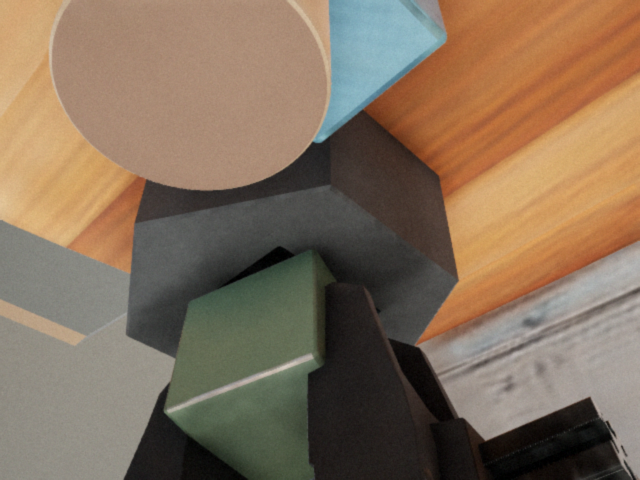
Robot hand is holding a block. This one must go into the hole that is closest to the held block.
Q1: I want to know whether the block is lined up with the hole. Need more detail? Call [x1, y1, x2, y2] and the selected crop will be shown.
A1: [130, 120, 490, 480]
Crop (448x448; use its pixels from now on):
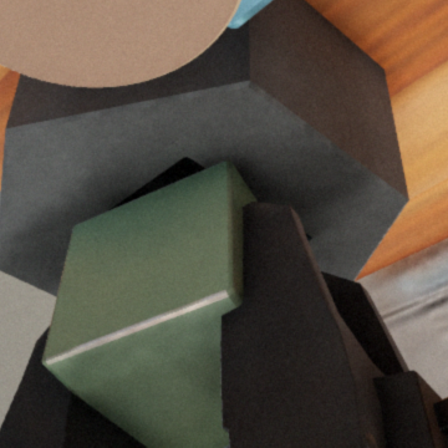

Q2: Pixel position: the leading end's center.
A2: (193, 251)

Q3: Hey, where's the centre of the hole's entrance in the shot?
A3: (191, 238)

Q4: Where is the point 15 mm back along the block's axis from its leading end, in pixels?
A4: (191, 318)

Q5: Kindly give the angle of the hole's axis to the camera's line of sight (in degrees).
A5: 54°

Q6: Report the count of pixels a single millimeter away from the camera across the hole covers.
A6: 3.4

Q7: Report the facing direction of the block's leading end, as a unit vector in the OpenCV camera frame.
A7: [-0.02, -0.58, 0.81]

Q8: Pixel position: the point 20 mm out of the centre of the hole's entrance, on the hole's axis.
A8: (186, 341)

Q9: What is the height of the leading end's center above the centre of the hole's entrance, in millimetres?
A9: 4.5 mm

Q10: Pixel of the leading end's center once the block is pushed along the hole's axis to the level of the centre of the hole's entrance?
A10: (194, 229)

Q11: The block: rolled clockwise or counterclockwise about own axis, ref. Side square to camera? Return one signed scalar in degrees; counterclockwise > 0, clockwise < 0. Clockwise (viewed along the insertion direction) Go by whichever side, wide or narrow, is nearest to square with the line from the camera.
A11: 31

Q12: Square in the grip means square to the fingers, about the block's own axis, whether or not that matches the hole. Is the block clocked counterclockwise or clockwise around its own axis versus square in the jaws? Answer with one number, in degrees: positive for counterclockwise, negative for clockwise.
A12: -8

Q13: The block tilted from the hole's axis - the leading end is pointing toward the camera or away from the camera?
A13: Away

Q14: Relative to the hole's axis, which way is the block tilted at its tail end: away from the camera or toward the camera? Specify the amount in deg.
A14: Toward, 12°

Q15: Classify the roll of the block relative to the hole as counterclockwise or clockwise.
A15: Clockwise

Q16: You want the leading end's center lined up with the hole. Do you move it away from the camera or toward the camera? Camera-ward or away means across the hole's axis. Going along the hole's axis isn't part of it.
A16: Away

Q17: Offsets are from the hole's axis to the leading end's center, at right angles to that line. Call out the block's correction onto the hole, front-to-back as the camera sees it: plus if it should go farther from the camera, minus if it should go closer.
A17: +2.5 mm

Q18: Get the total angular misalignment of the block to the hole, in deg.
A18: 12°
